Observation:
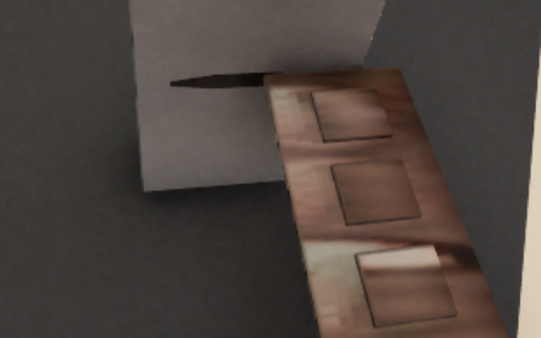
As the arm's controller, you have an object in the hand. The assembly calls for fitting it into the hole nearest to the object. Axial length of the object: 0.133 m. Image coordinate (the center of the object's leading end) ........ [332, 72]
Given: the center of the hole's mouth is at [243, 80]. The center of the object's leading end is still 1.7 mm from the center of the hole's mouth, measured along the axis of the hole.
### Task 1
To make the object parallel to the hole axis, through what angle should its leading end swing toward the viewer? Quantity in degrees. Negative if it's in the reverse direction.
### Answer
-1
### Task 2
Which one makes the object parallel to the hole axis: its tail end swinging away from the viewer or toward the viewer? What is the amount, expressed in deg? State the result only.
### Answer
toward, 1°
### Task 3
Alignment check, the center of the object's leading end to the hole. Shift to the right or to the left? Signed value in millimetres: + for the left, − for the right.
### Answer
17.6
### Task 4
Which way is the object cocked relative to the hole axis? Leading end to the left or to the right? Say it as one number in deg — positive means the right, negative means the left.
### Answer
0
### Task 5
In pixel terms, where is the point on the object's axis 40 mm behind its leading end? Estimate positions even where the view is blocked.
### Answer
[393, 269]
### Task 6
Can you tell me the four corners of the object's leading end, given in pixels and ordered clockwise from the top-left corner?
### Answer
[263, 73], [399, 66], [397, 70], [262, 78]
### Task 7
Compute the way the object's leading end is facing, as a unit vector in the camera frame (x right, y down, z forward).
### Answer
[-0.16, -0.76, 0.63]
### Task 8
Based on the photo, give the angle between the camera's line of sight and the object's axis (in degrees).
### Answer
54°
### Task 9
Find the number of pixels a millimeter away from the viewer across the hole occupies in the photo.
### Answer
3.2
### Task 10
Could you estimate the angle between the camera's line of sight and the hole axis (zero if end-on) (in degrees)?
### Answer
51°
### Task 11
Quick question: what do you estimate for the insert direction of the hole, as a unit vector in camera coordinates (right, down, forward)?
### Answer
[-0.15, -0.74, 0.65]
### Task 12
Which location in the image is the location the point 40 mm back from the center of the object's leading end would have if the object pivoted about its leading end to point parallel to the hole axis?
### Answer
[392, 267]
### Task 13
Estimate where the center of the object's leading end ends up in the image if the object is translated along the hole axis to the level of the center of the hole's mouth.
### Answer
[330, 65]
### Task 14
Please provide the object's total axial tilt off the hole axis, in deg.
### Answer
1°
